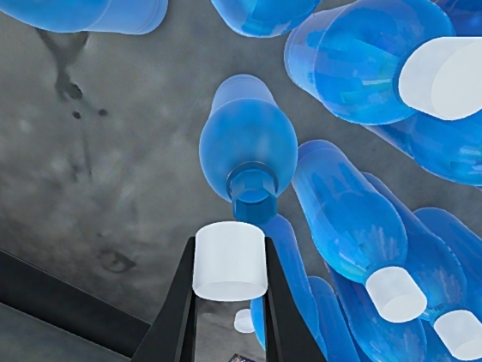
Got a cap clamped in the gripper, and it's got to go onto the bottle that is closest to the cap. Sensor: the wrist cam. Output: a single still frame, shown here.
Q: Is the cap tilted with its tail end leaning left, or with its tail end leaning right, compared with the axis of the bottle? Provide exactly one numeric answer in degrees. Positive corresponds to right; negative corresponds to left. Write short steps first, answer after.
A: Leading end at (230, 238)
20 mm back along its center line: (230, 282)
If it were straight, that would be at (229, 270)
The difference has a component of 0.6 px left
At about 2.51 px/mm, that's 0.6 / 2.51 = 0.2 mm
Its tail end leans asin(0.2 / 20) = 1° that way, so its leading end points right
Final answer: -1
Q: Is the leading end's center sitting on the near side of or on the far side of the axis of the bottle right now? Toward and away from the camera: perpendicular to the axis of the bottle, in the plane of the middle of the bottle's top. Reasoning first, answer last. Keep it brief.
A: Leading end at (230, 238), bottle at (254, 207)
Gap along the axis ≈ 27.3 mm
Pushed straight on, it lands at (230, 207)
Its miss has a component of 1.8 px to the near side
Scale that way ≈ 1.62 px/mm
Offset = 1.8 / 1.62 = 1.1 mm
Final answer: near side
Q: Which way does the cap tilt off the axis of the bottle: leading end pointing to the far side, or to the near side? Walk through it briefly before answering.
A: Leading end at (230, 238)
20 mm back along its center line: (230, 282)
If it were straight, that would be at (229, 270)
The difference has a component of 16.2 px to the far side
At about 1.83 px/mm, that's 16.2 / 1.83 = 8.9 mm
Its tail end leans asin(8.9 / 20) = 26° that way, so its leading end points to the near side
Final answer: near side
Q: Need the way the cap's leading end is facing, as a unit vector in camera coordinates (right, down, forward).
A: [-0.01, -0.85, 0.52]
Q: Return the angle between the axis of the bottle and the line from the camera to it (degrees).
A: 31°
